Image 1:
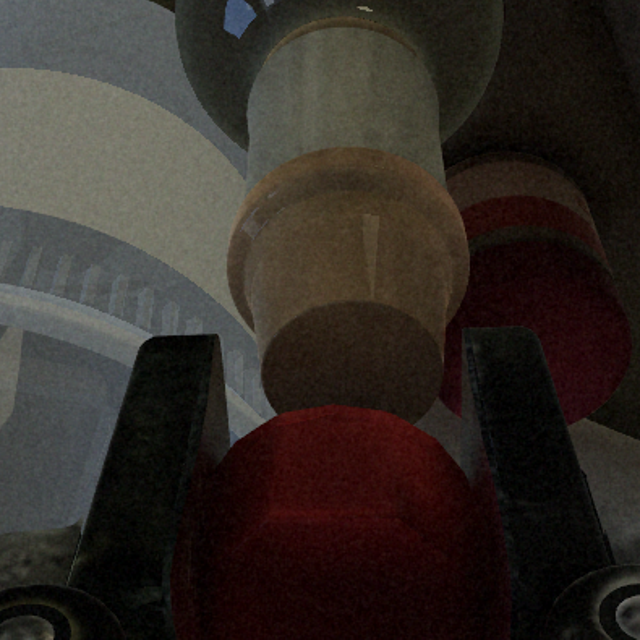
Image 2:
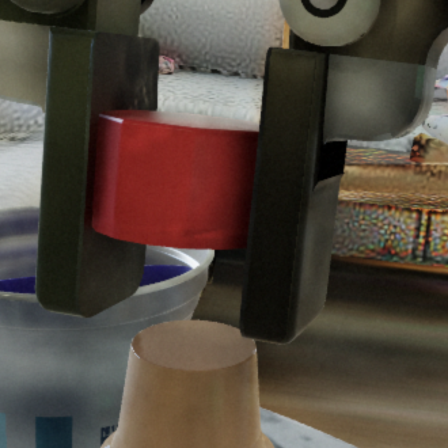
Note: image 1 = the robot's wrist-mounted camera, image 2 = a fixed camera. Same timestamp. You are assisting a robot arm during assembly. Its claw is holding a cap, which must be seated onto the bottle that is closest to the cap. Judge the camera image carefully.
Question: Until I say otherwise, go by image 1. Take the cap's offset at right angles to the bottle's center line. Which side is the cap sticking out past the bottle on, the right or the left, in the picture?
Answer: left
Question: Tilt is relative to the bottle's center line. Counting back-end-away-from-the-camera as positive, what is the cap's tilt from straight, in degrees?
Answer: -8 degrees
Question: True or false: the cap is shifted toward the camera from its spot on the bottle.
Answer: False
